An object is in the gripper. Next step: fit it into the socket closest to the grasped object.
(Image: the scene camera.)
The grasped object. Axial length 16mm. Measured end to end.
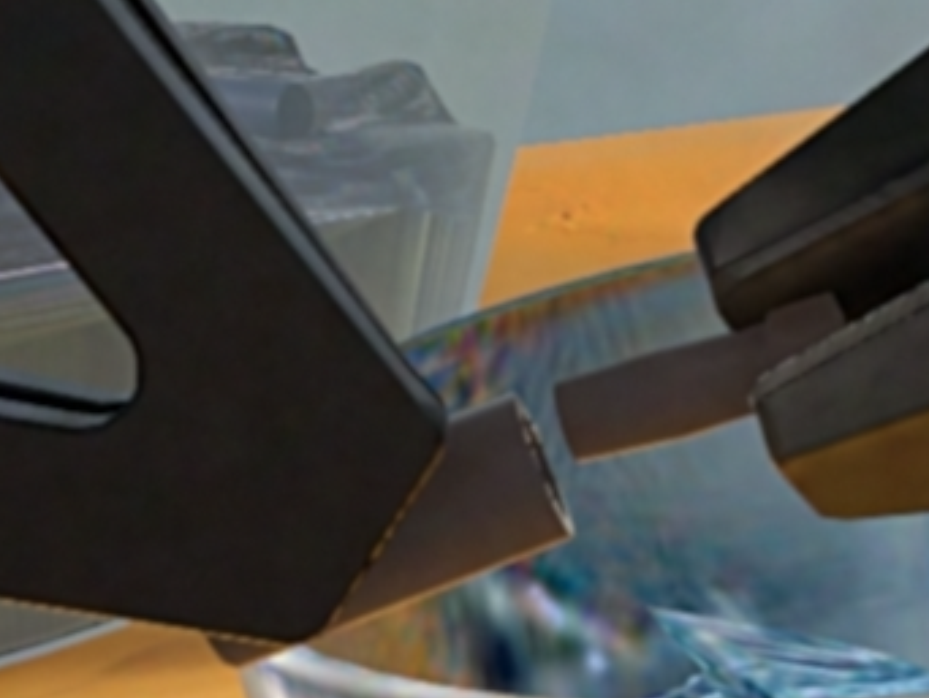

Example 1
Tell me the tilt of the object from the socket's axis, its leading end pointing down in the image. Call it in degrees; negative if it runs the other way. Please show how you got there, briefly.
Leading end at (565, 423)
10 mm back along its center line: (741, 373)
If it were straight, that would be at (736, 357)
The difference has a component of 16.5 px down in the image
At about 18.41 px/mm, that's 16.5 / 18.41 = 0.9 mm
Its back end leans asin(0.9 / 10) = 5° that way, so its leading end points up in the image
So: -5
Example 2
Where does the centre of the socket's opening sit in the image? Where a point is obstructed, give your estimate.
(542, 464)
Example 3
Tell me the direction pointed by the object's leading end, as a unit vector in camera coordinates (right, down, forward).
[-0.96, 0.27, 0.04]
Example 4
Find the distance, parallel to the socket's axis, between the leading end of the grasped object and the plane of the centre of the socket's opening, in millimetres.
1.9 mm
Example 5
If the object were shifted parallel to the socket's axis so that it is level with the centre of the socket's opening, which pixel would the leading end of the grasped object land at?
(532, 435)
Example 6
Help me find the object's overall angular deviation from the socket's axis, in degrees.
6°
